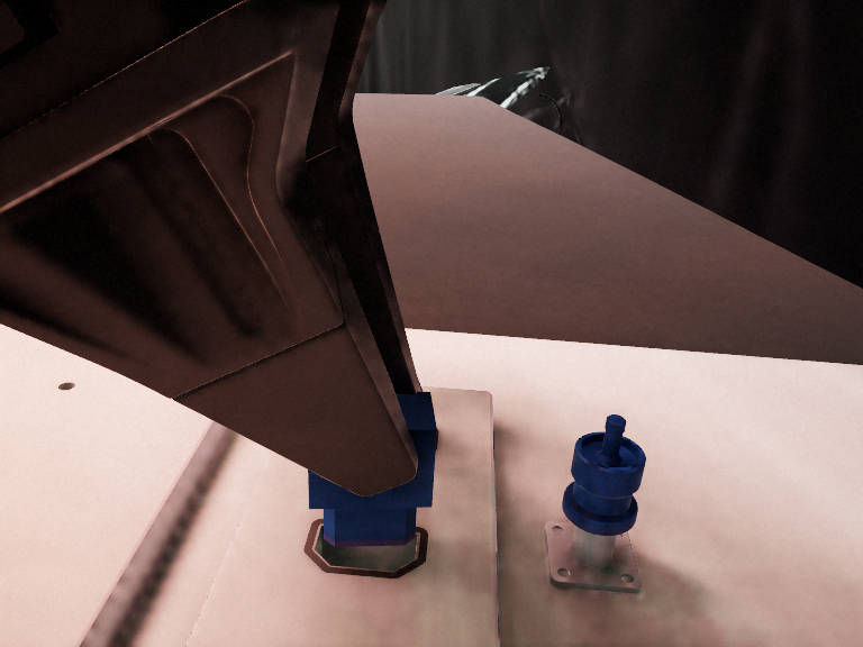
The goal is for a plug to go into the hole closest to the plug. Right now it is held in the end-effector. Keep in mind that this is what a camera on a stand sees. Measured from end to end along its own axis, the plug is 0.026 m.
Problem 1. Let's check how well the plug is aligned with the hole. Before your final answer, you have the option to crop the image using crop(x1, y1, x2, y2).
crop(260, 467, 440, 647)
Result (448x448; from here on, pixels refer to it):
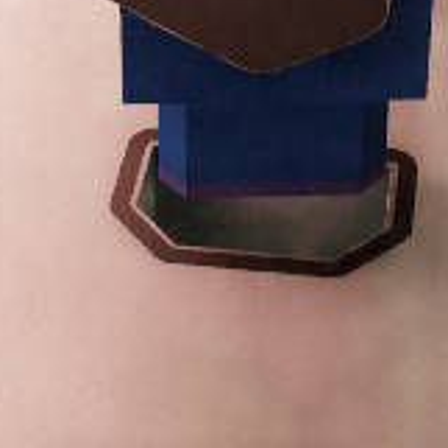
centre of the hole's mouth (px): (263,201)
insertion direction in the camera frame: [-0.06, 0.90, 0.43]
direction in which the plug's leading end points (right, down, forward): [-0.05, 0.90, 0.43]
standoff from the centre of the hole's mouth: 3.7 mm
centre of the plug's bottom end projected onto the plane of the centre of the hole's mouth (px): (271,197)
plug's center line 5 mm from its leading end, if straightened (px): (274,105)
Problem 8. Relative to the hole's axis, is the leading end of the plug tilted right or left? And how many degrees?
right, 1°
